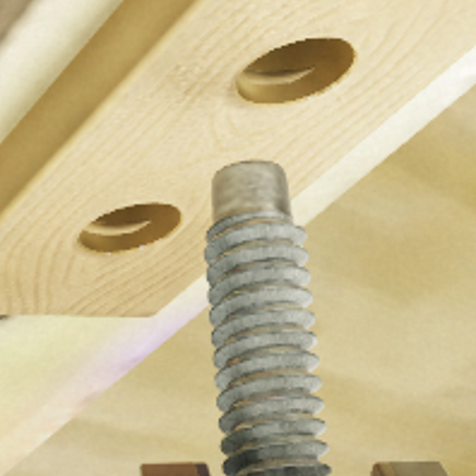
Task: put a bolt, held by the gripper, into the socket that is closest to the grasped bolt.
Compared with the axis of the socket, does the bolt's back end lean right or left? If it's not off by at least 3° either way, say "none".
Left
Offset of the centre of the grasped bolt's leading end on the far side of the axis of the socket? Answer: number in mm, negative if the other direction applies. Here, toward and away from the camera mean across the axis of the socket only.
+0.7
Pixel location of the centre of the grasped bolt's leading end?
(248, 173)
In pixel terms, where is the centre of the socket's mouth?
(296, 73)
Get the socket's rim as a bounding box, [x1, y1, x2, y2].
[237, 38, 355, 106]
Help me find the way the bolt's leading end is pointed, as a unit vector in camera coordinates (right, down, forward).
[-0.05, -0.96, 0.28]
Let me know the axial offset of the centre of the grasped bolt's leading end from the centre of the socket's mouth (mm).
9.6 mm
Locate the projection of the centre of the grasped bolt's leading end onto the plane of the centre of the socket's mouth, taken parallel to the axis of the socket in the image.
(227, 99)
